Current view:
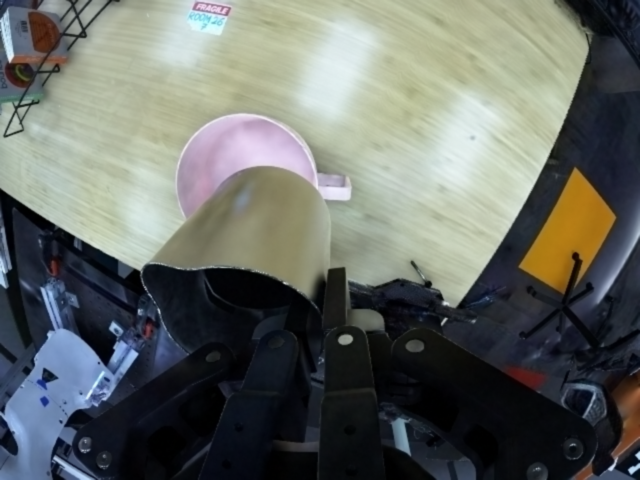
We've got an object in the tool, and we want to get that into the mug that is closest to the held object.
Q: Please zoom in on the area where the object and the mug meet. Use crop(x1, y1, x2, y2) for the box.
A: crop(100, 0, 470, 370)
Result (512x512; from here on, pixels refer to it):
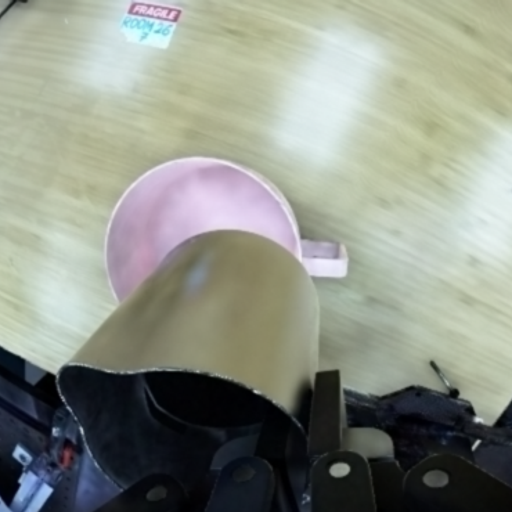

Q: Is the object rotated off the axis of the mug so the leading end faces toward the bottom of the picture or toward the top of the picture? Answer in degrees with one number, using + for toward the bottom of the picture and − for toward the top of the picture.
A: -9

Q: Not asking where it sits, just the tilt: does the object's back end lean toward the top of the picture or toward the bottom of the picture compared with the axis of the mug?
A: down

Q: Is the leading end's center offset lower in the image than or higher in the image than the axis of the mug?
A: lower

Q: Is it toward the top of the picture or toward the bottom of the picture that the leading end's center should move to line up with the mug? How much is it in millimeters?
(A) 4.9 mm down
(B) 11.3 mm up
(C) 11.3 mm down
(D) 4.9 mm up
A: D

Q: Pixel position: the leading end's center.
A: (232, 309)

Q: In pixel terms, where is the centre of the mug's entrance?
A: (196, 263)

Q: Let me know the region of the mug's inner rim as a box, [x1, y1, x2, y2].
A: [107, 160, 298, 353]

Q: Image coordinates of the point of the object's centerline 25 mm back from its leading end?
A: (224, 341)

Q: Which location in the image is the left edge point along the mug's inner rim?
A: (106, 266)

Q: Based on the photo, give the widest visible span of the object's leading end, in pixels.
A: 168

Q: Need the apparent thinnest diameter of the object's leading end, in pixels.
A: 145

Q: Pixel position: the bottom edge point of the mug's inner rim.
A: (206, 354)

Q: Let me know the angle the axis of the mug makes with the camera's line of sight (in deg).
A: 22

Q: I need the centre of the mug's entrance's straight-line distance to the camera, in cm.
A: 24.3 cm

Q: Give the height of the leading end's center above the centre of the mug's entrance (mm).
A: 63.3
